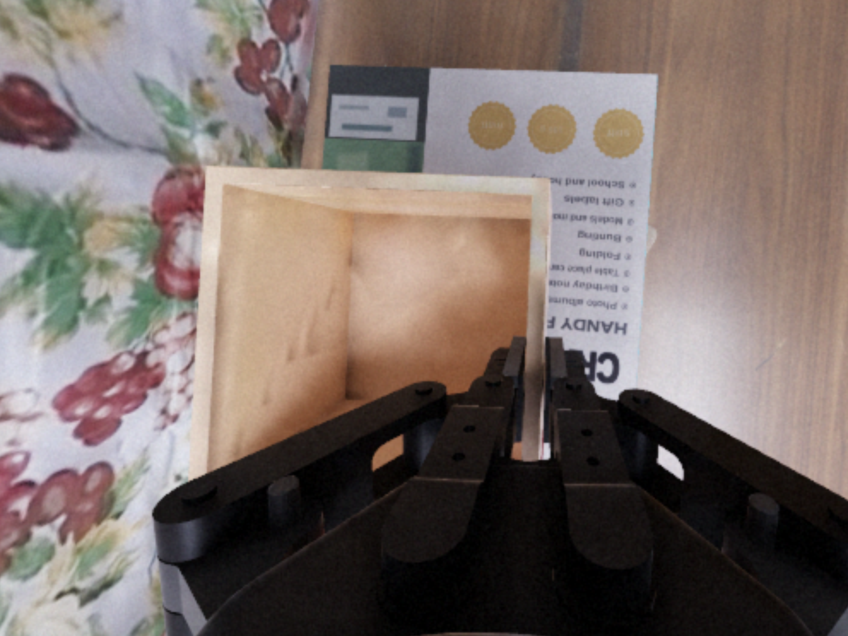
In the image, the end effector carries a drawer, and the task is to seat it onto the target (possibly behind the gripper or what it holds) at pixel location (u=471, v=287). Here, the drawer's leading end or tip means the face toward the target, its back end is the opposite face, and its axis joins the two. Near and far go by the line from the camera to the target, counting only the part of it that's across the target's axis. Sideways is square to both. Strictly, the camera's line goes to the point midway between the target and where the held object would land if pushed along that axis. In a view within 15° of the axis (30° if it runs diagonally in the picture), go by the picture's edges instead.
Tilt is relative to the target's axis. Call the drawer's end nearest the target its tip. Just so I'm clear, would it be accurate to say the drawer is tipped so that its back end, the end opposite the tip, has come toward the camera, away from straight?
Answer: Yes
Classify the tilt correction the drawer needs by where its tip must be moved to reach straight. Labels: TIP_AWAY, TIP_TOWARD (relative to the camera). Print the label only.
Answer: TIP_TOWARD
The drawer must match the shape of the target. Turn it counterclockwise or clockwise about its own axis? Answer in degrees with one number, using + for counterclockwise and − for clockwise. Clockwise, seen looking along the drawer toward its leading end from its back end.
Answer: -2
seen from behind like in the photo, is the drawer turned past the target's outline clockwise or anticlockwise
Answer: anticlockwise
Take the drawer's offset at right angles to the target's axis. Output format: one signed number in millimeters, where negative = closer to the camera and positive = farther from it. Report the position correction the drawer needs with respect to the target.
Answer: -9.2
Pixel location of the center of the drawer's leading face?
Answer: (443, 316)
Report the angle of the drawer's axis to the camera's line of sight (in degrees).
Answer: 17°
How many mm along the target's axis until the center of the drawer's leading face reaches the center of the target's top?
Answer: Unclear at this size: about 23 to 50 mm. A closer look would help.
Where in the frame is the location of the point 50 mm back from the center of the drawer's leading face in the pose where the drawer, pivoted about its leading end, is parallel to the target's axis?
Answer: (402, 335)
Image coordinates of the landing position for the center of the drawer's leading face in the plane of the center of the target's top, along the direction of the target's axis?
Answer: (464, 307)
